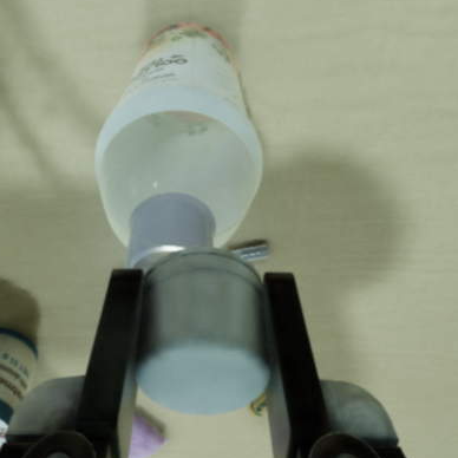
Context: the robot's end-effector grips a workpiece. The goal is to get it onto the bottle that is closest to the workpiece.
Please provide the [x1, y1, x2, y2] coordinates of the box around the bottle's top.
[123, 245, 215, 315]
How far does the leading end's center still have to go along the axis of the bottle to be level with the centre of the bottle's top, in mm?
4 mm
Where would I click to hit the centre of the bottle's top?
[169, 282]
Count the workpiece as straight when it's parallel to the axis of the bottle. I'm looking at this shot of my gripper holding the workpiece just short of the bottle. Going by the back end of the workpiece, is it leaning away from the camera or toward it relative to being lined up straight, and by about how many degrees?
Away from the camera, 6°
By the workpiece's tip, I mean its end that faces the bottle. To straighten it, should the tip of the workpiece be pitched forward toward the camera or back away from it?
The tip should be pitched back away from the camera.
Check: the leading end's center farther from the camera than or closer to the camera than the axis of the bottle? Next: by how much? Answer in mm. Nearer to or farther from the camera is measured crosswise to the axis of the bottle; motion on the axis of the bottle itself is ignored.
2 mm closer
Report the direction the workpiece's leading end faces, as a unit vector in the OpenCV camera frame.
[0.00, -0.52, 0.85]
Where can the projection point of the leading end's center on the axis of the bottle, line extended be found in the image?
[168, 292]
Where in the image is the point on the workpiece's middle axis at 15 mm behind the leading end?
[200, 342]
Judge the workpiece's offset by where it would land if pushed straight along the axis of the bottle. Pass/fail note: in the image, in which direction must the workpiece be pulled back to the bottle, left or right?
Left
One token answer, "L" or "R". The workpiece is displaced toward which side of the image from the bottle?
R
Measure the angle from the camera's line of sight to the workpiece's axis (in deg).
52
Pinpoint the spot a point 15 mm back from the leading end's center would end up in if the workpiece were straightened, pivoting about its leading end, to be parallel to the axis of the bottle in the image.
[201, 337]
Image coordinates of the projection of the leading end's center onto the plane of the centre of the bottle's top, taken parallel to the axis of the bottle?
[201, 277]
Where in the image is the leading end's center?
[201, 288]
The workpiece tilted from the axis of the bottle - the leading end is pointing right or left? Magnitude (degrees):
1° right
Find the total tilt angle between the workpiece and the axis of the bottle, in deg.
6
